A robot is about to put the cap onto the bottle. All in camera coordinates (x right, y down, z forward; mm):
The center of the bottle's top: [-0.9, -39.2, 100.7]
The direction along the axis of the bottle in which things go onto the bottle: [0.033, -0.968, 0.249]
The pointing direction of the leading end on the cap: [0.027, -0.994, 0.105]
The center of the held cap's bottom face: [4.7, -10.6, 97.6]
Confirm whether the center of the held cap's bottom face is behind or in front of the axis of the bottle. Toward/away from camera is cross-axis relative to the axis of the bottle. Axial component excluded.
Behind

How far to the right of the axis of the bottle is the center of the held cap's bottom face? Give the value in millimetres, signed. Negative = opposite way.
6.5

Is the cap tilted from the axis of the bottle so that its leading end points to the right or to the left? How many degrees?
0°

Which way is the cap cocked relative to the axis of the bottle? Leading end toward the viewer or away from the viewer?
Toward
